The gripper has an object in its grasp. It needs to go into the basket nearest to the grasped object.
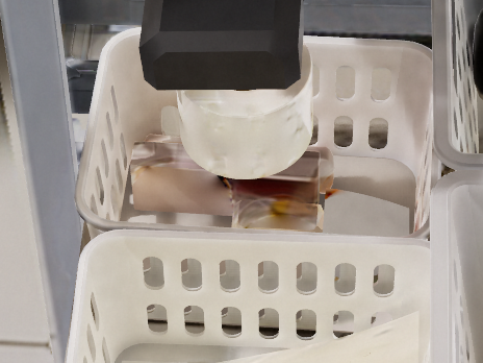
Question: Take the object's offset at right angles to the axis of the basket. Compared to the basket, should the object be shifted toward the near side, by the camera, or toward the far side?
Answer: Toward the far side, 1.8 mm.

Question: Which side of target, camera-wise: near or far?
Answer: Near.

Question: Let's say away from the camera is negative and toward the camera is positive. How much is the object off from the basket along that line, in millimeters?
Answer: +1.8 mm

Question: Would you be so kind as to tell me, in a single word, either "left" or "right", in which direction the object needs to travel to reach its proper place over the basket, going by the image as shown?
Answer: right

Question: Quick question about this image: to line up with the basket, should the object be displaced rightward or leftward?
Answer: It should be displaced rightward.

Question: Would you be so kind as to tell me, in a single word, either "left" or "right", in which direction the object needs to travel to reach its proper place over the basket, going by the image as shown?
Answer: right
